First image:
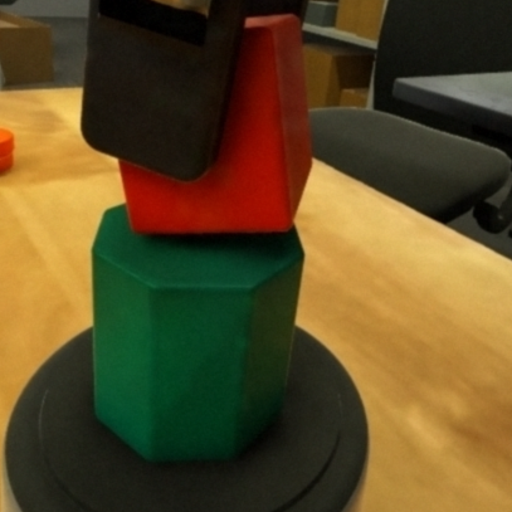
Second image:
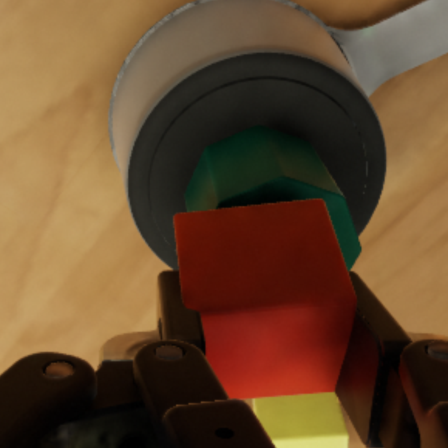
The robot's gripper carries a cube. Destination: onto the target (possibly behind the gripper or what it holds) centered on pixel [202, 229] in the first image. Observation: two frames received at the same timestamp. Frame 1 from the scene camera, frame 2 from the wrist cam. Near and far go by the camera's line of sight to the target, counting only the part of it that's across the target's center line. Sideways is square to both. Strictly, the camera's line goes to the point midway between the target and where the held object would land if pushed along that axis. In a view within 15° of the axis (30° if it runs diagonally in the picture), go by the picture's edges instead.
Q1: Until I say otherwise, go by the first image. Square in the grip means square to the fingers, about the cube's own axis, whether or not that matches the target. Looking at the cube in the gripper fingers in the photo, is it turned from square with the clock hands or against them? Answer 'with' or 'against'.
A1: against
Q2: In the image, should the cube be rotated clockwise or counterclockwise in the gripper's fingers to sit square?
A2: clockwise
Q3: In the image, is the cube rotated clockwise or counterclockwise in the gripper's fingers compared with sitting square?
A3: counterclockwise
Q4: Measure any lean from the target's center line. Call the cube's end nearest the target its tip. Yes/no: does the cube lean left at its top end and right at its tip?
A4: yes
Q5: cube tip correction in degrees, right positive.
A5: -11.5
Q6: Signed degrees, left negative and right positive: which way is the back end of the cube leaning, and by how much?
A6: -11.5°
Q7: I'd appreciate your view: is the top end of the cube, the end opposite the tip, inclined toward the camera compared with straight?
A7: No
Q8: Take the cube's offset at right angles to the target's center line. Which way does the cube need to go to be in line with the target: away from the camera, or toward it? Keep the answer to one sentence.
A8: It needs to go toward the camera.
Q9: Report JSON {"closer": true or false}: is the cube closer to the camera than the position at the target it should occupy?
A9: {"closer": false}
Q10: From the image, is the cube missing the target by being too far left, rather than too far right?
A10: No
